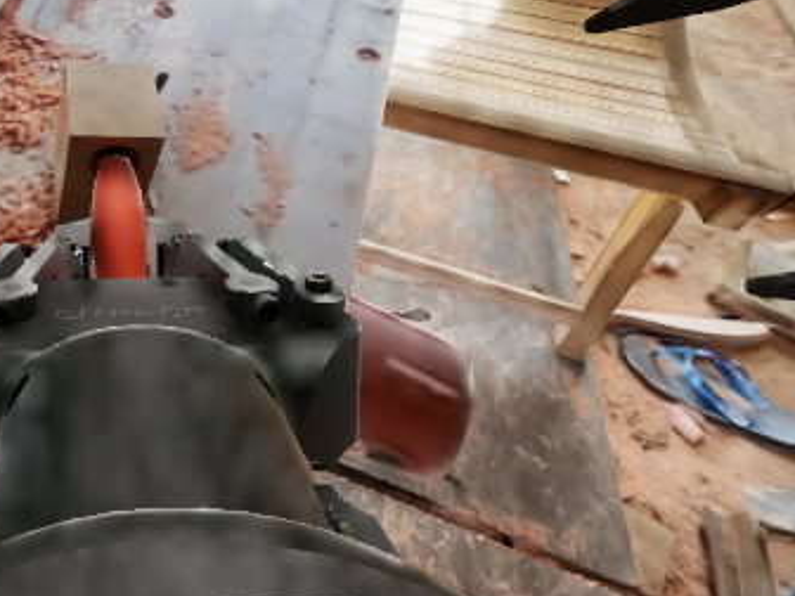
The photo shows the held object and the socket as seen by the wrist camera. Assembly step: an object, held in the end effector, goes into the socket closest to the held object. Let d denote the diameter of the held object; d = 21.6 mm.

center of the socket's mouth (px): [114, 162]
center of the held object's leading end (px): [115, 164]
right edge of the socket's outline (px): [142, 159]
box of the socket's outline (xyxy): [87, 145, 142, 178]
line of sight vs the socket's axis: 52°
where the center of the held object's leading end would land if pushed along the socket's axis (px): [114, 162]
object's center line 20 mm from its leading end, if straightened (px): [119, 201]
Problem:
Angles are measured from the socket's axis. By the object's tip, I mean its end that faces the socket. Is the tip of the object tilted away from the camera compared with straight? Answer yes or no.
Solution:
no
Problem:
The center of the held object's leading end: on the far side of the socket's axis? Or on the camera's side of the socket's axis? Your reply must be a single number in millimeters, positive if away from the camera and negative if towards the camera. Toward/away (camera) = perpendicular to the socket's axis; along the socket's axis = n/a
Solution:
-0.4
